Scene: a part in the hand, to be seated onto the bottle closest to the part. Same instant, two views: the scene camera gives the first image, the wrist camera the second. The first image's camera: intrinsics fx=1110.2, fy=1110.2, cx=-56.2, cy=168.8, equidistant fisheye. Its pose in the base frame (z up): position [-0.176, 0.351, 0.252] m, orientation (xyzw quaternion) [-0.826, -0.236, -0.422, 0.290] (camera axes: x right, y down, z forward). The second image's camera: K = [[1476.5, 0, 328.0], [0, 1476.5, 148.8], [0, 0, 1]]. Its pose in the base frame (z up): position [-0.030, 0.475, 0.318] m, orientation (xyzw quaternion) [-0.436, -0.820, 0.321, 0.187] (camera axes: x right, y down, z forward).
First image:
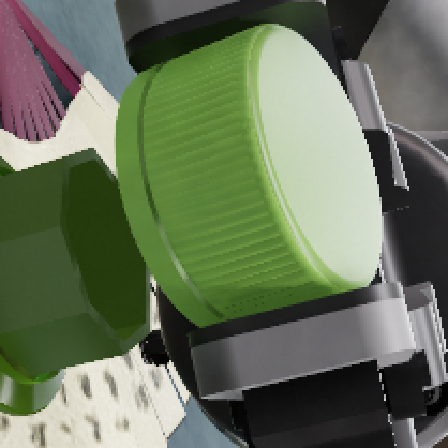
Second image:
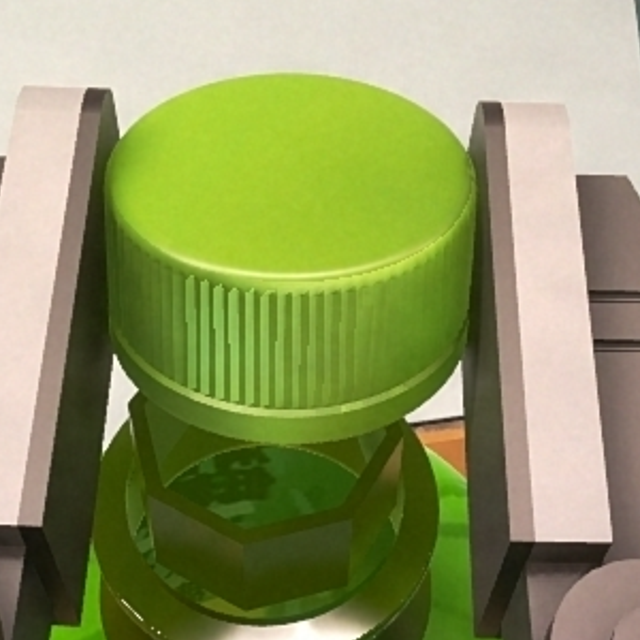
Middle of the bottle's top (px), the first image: (109,247)
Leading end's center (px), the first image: (197,199)
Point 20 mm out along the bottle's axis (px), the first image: (274,200)
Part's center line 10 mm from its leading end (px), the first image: (276,171)
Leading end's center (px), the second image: (289,316)
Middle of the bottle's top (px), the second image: (265,419)
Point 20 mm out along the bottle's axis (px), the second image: (263,280)
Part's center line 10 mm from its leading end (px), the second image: (290,221)
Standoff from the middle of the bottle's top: 12.2 mm
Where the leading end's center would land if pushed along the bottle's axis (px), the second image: (288,397)
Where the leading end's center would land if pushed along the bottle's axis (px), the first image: (97,228)

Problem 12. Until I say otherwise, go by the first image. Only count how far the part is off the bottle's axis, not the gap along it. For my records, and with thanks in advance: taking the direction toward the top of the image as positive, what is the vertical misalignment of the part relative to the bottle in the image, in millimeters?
+2.5 mm

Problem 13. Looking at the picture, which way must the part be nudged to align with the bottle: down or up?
Down

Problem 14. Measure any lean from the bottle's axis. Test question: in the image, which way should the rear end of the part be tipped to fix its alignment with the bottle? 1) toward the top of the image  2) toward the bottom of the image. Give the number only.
2

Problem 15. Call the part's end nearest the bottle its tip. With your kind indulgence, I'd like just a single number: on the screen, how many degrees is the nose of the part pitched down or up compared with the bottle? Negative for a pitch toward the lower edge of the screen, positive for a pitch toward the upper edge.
-2°

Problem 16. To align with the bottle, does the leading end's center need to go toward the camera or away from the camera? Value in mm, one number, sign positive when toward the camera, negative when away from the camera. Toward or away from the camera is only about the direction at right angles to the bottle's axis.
-2.0

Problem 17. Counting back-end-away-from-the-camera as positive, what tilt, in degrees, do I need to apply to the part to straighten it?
12 degrees

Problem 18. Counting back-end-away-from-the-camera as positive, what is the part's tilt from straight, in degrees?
-12 degrees

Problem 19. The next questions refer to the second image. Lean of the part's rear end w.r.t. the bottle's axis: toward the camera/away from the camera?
Away

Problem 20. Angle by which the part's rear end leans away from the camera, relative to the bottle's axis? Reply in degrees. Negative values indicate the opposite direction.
12
